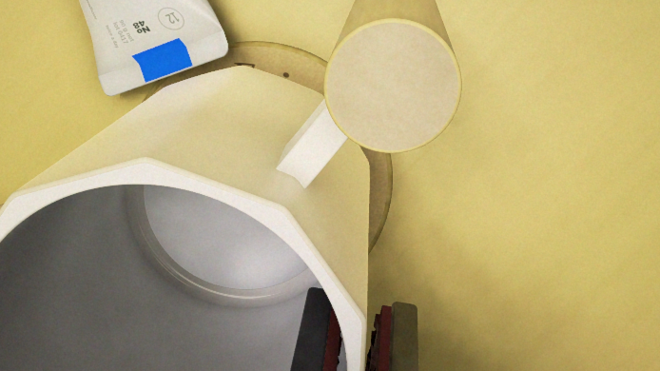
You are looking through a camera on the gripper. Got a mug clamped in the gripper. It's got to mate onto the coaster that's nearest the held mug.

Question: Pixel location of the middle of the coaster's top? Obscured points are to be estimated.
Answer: (255, 179)

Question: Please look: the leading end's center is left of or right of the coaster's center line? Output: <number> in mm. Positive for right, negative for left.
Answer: 0

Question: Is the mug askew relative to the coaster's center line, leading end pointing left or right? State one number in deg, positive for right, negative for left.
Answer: 0

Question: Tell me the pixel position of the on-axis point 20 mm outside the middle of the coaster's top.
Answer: (246, 190)

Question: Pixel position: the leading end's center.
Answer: (243, 194)

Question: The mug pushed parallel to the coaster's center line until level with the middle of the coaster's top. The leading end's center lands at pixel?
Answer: (256, 178)

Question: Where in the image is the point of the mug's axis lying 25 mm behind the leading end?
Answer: (229, 221)

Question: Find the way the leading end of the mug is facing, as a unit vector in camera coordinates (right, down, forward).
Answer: [0.06, -0.28, 0.96]

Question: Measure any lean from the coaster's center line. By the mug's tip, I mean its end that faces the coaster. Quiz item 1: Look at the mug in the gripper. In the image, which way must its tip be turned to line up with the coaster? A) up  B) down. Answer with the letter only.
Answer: B
